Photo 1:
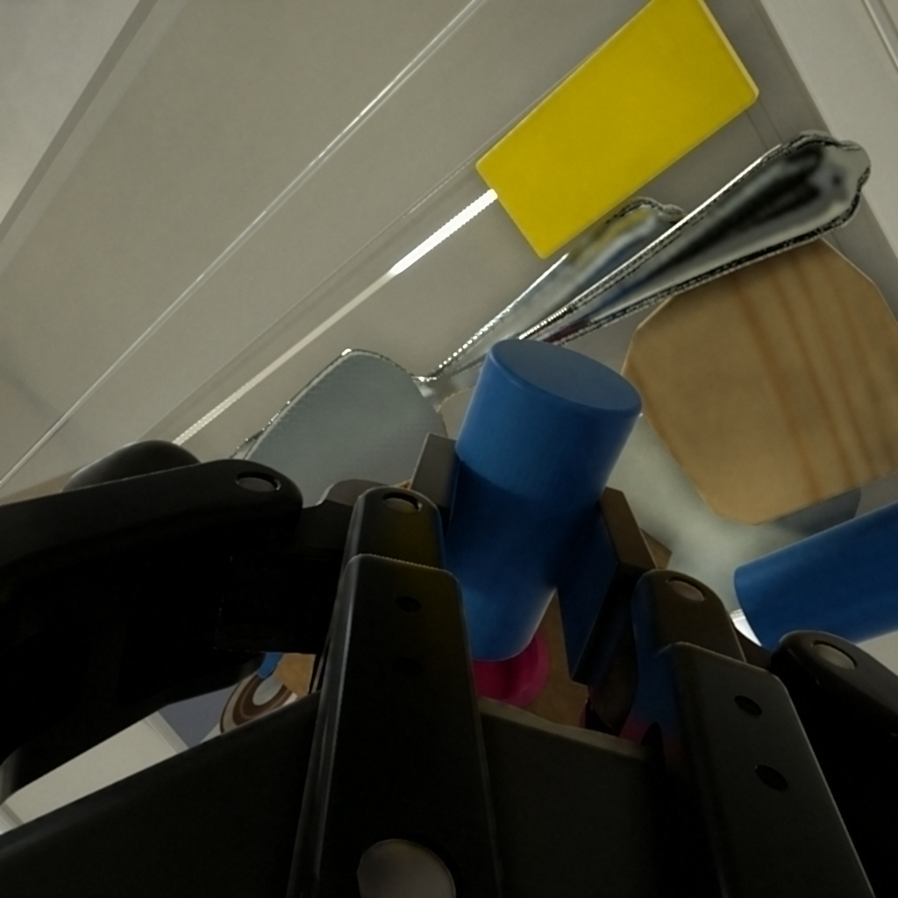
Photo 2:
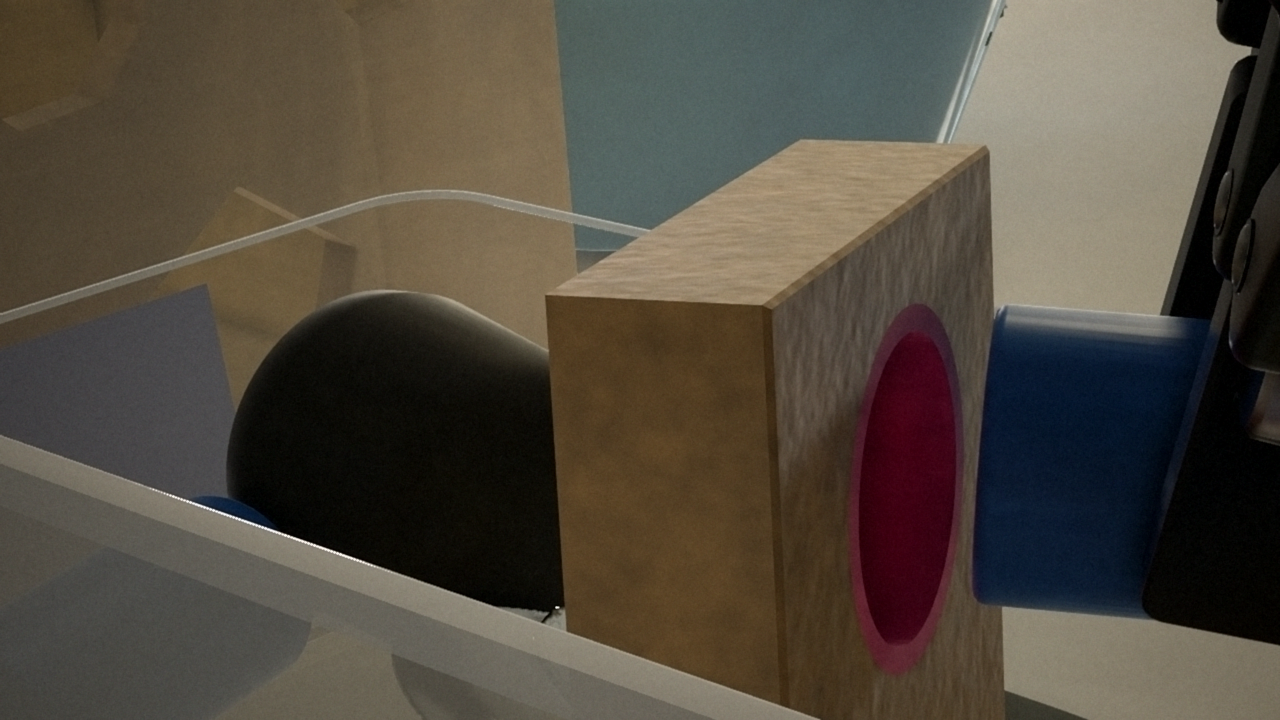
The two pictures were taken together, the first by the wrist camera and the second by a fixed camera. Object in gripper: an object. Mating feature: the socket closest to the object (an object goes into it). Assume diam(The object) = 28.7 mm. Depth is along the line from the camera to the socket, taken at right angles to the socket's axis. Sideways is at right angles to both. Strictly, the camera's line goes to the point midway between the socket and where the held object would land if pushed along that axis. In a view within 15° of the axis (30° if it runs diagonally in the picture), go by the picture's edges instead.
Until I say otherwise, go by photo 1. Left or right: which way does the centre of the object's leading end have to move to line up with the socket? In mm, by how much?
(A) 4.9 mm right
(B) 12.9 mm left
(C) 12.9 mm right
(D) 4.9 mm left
A
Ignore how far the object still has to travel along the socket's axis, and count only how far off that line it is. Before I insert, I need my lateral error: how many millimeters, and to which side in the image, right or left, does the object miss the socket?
4.9 mm, left
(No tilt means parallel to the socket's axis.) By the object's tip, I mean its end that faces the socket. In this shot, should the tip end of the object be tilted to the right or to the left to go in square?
It should be tilted to the left.
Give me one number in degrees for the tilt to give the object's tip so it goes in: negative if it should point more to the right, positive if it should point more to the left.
+13.2°
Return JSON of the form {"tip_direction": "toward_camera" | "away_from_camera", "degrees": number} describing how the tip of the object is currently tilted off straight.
{"tip_direction": "toward_camera", "degrees": 4.5}
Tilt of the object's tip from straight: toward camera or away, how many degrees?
Toward, 4.5°
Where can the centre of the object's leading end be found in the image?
(468, 611)
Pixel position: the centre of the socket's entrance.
(479, 634)
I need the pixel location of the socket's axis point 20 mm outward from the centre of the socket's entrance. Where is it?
(524, 582)
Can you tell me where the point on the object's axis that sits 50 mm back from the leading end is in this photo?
(552, 409)
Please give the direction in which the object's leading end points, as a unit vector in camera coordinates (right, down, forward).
[-0.29, 0.84, 0.46]
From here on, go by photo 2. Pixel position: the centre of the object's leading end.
(984, 453)
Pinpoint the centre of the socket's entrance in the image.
(909, 489)
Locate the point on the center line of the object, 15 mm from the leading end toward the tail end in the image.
(1143, 466)
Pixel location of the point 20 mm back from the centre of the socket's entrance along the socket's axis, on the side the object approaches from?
(1115, 503)
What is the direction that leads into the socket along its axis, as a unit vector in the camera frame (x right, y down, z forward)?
[-0.92, -0.05, 0.38]
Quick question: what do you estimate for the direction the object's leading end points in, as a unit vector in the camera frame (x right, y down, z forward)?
[-0.99, -0.08, 0.15]
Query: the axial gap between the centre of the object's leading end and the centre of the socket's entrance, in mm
5.9 mm
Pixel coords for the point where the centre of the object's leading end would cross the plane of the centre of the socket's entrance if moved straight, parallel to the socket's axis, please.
(925, 449)
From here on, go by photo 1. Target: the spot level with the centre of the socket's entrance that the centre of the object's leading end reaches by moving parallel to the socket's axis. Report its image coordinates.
(456, 626)
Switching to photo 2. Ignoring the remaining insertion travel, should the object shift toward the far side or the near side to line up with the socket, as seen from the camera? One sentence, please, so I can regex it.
It should shift toward the near side.
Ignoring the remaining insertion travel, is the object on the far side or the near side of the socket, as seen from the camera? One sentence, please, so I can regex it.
It is on the far side.
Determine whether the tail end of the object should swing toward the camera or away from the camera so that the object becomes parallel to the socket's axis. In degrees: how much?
toward, 13.9 degrees
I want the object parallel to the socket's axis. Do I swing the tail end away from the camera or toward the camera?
toward
